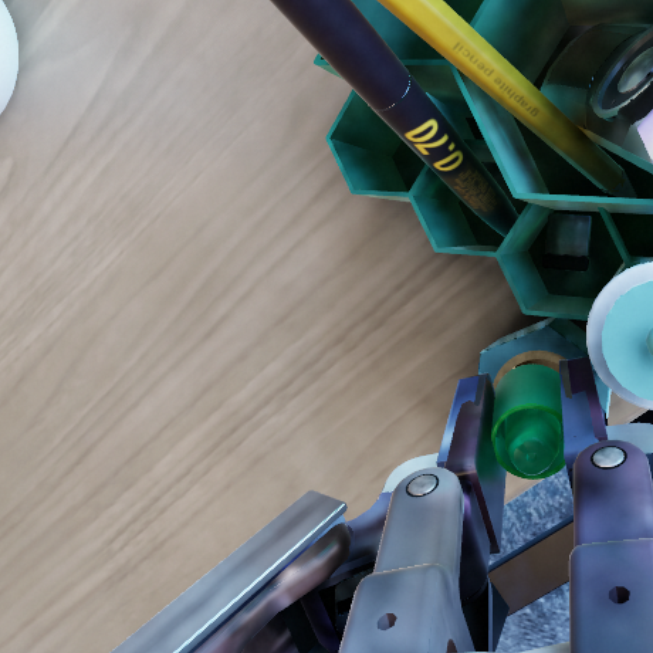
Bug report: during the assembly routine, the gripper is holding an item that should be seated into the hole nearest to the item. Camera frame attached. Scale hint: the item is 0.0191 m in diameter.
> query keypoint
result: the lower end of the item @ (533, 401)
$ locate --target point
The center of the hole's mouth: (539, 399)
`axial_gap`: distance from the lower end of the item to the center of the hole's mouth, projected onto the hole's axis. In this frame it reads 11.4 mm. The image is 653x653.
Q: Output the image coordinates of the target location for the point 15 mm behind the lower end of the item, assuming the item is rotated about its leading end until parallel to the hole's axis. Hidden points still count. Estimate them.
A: (522, 418)
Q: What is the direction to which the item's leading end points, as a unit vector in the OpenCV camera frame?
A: [0.09, -0.25, 0.96]
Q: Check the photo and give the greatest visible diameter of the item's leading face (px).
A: 80
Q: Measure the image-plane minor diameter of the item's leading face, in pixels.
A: 73
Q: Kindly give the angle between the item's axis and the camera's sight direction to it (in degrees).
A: 24
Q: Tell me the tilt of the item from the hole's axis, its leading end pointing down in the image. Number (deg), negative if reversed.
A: -10
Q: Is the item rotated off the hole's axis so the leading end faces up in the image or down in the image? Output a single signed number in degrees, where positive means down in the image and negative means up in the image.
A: -10
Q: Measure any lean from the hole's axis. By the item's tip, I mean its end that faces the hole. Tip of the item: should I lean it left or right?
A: Right.
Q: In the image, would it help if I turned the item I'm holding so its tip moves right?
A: Yes
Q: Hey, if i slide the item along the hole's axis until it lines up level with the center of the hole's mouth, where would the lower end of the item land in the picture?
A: (540, 390)
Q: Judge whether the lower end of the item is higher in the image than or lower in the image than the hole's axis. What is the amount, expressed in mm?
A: 2.6 mm higher
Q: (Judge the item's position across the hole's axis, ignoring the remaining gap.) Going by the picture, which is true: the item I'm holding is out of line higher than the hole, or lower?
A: higher
